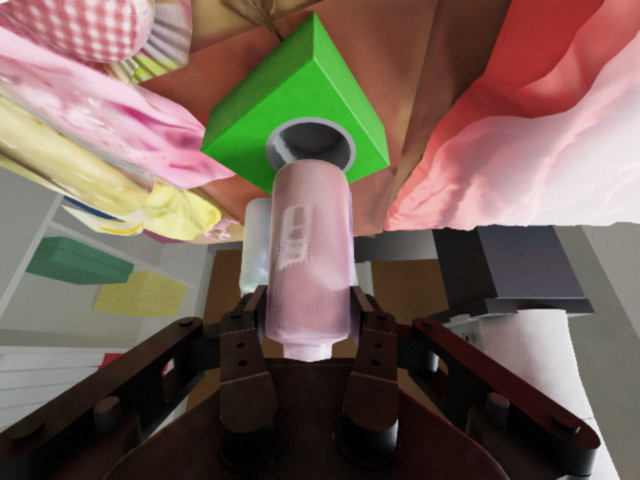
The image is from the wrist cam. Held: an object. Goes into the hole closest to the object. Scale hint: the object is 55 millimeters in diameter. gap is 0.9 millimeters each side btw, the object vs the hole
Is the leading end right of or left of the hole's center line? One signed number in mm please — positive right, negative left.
0.4
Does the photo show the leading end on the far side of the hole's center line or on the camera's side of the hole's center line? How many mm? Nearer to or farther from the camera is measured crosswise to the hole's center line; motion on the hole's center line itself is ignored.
13.4 mm to the far side
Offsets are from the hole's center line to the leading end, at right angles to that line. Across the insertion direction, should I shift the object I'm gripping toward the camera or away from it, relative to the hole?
I should shift it toward the camera.
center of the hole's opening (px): (310, 156)
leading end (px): (311, 182)
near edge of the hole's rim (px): (311, 122)
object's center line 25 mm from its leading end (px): (310, 211)
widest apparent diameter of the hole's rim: 80 px
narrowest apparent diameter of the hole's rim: 59 px
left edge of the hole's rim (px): (271, 155)
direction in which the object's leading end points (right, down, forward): [0.00, -0.92, 0.40]
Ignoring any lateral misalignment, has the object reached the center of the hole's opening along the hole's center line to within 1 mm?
no
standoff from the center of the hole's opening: 13.0 mm
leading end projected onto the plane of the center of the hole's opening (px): (311, 168)
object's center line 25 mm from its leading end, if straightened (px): (310, 211)
